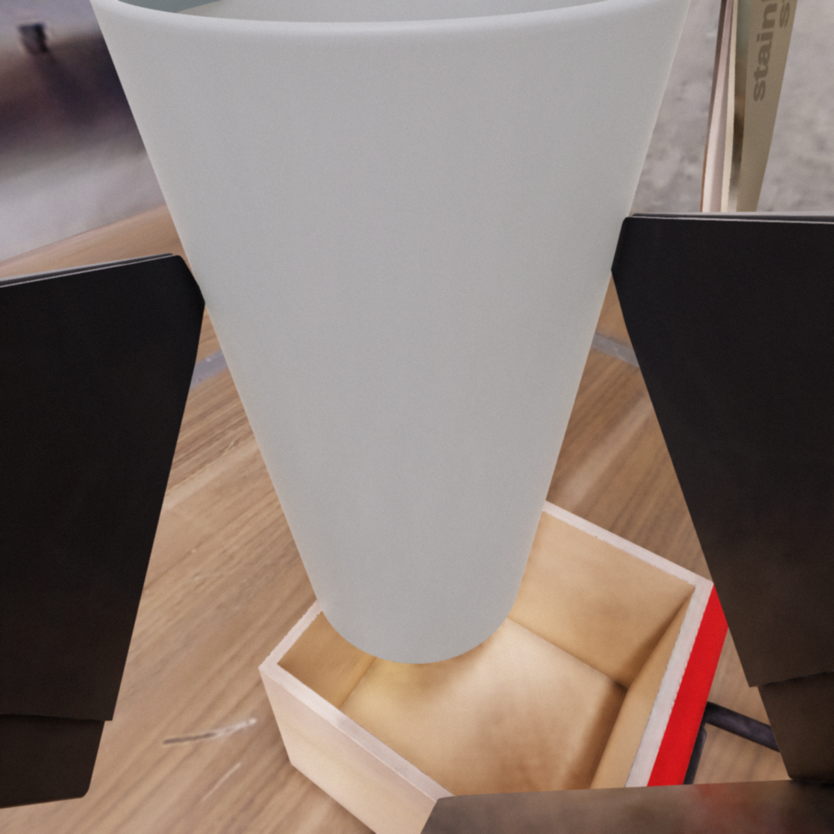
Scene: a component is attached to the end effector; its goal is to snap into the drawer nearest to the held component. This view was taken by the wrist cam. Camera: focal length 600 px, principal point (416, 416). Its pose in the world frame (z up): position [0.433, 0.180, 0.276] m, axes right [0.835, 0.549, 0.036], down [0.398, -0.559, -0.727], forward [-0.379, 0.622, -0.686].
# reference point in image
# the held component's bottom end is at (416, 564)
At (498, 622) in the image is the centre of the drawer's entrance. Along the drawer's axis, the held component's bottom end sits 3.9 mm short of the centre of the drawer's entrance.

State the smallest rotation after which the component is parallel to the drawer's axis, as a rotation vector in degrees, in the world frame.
[-2, 2, 0]
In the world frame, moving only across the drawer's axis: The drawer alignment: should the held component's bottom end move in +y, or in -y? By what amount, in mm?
-y, 1.1 mm
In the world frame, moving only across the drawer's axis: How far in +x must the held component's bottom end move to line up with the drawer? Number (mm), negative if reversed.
+33.7
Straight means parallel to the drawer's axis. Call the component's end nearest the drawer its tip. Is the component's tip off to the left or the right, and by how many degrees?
The right, 3°
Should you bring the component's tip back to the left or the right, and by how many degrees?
The left, 3°
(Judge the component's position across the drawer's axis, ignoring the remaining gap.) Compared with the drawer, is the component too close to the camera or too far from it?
Too far
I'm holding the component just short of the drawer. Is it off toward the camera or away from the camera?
It's off away from the camera.
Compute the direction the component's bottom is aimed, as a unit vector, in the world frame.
[0.04, 0.04, -1.00]
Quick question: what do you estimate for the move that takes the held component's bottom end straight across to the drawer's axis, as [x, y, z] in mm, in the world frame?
[33.7, -1.1, 0.0]
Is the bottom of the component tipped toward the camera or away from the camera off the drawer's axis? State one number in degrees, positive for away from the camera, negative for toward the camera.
+1
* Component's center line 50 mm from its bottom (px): (413, 471)
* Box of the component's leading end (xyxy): [314, 485, 519, 665]
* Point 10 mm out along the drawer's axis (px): (502, 607)
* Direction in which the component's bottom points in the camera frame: [0.02, 0.72, 0.70]
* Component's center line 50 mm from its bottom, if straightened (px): (422, 469)
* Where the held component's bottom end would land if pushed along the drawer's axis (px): (416, 570)
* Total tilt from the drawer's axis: 3 degrees
